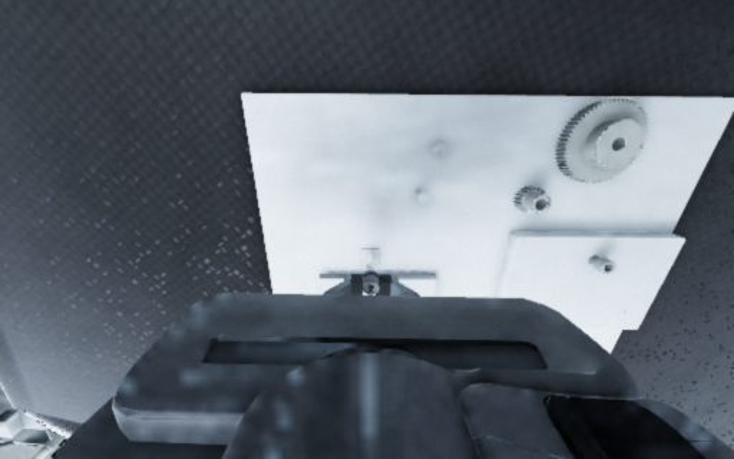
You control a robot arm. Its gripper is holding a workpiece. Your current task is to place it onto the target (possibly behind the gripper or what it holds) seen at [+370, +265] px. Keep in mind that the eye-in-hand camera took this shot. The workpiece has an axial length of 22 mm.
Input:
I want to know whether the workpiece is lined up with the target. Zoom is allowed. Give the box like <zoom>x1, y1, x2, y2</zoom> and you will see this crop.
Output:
<zoom>280, 200, 430, 350</zoom>
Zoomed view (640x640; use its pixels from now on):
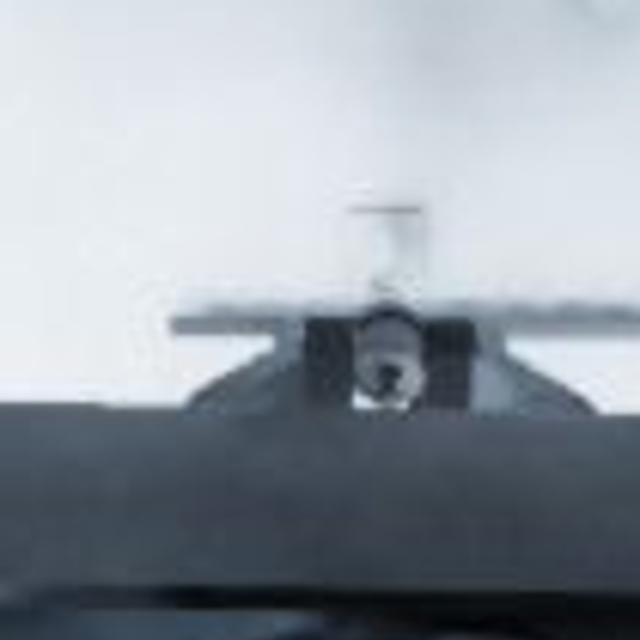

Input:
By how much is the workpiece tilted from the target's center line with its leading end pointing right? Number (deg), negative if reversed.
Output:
1
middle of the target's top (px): x=386, y=280
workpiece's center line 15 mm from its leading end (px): x=388, y=379
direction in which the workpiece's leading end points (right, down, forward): [0.02, -0.43, 0.90]

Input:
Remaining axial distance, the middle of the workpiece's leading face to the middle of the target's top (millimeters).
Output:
Can't tell exactly at this size: roughly 3 to 27 mm. A closer look would settle it.
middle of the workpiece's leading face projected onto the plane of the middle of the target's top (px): x=387, y=280
